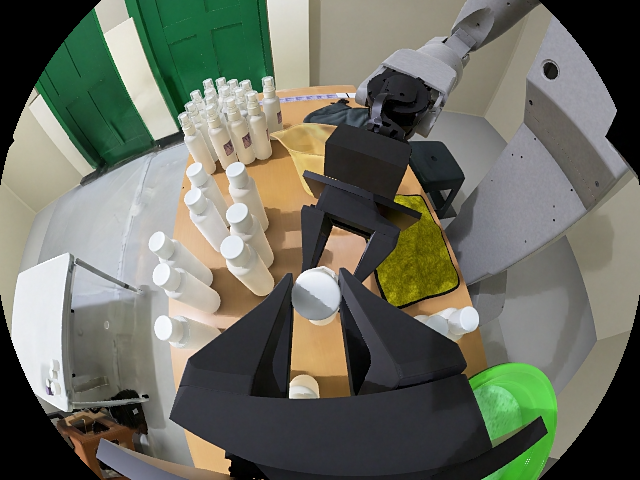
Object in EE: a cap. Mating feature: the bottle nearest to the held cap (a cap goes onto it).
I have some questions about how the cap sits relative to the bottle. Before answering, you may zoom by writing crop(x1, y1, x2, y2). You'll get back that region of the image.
crop(260, 230, 360, 330)
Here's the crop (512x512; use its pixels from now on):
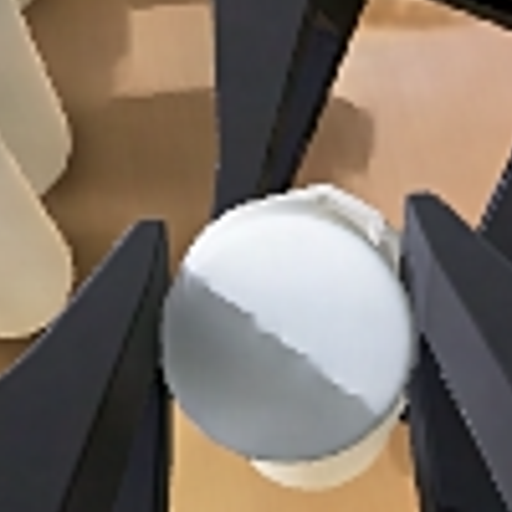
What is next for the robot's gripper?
Swing the cap's back end 23° toward the top of the picture, pivoting on its leading end. Move the cap 3.8 mm to the right and 8.2 mm toward the top of the picture. Then push it straight on.
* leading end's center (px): (284,306)
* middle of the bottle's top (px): (317,259)
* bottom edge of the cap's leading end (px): (283,413)
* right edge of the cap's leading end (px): (394,306)
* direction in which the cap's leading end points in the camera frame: [-0.03, 0.07, 1.00]
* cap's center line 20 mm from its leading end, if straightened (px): (282,257)
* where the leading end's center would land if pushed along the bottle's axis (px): (285,323)
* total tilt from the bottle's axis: 23°
